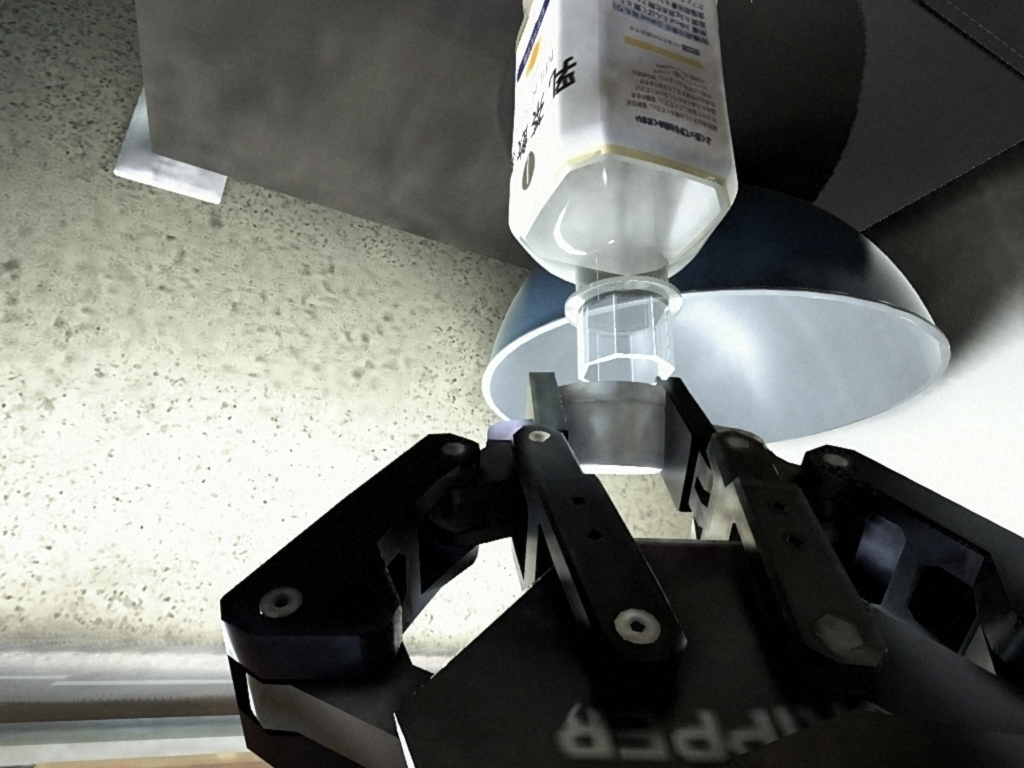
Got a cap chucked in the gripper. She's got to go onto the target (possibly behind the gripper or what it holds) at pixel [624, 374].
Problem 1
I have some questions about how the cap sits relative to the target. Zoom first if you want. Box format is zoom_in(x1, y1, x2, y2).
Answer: zoom_in(520, 300, 720, 500)
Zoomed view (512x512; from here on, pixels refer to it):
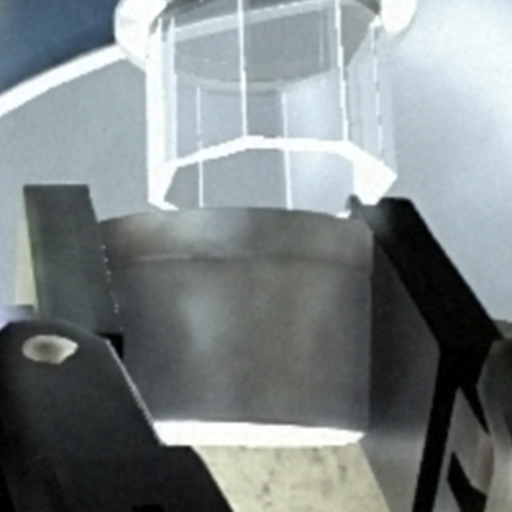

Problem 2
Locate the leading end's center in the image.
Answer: [223, 235]

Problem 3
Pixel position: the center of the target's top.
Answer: [268, 189]

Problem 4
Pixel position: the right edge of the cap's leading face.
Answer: [373, 234]

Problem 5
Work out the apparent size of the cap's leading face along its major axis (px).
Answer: 295

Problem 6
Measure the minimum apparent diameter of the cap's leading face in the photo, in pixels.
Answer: 55

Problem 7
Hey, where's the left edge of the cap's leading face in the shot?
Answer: [78, 235]

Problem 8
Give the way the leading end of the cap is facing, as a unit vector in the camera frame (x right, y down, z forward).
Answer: [0.03, -0.98, 0.20]

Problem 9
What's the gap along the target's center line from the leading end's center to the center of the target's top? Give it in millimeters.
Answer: 4 mm

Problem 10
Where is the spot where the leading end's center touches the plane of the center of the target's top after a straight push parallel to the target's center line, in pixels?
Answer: [222, 200]

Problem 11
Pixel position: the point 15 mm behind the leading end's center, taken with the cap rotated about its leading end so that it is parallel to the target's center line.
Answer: [227, 368]

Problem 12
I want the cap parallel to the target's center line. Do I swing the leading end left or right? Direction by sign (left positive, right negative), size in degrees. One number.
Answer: 2

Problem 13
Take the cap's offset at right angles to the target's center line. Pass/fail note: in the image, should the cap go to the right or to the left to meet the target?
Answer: To the right

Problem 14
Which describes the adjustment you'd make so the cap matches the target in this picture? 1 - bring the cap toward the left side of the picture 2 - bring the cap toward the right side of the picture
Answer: 2

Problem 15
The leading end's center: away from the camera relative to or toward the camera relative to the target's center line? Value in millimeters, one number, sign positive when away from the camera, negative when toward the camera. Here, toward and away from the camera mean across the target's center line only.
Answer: 3

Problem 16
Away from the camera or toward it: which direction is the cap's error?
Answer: Away from the camera.

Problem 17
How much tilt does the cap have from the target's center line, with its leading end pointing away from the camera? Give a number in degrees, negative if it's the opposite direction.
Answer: -10

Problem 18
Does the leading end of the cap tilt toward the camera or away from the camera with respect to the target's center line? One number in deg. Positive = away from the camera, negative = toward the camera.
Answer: -10
